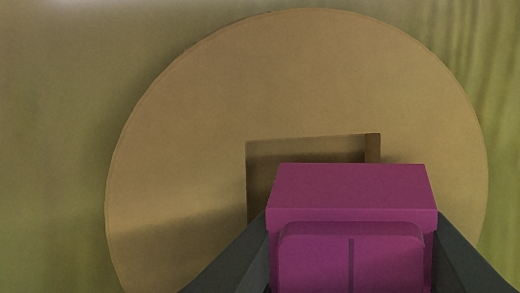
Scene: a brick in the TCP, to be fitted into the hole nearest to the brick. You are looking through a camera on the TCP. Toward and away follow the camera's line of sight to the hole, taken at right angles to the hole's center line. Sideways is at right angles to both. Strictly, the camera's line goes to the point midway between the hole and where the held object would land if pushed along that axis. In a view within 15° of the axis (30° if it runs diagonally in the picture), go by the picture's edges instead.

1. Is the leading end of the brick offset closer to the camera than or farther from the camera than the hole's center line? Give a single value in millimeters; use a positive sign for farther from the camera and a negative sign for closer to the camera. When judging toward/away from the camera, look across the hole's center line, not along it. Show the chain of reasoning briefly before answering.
Leading end at (351, 226), hole at (315, 202)
Gap along the axis ≈ 9.6 mm
Pushed straight in, it lands at (342, 211)
Its miss has a component of 22.0 px farther from the camera
Scale that way ≈ 3.83 px/mm
Offset = 22.0 / 3.83 = 5.7 mm
So: 5.7
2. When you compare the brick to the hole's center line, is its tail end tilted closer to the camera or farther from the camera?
farther
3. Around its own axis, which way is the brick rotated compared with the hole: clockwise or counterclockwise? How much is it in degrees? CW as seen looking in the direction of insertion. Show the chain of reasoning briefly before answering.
Across its leading end, its midline runs from (281, 226) to (421, 227)
Matched to the hole, that would run from (281, 225) to (421, 227)
So it's rolled about 1° counterclockwise
So: 1° counterclockwise
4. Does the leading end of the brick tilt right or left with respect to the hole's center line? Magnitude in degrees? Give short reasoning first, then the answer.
Leading end at (351, 226)
20 mm back along its center line: (351, 284)
If it were straight, that would be at (377, 266)
The difference has a component of 32.3 px left
At about 5.33 px/mm, that's 32.3 / 5.33 = 6.1 mm
Its tail end leans asin(6.1 / 20) = 18° that way, so its leading end points right
So: 18° right
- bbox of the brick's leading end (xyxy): [279, 162, 425, 286]
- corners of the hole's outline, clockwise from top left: (244, 140), (380, 132), (380, 258), (248, 275)
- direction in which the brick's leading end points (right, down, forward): [-0.02, -0.30, 0.95]
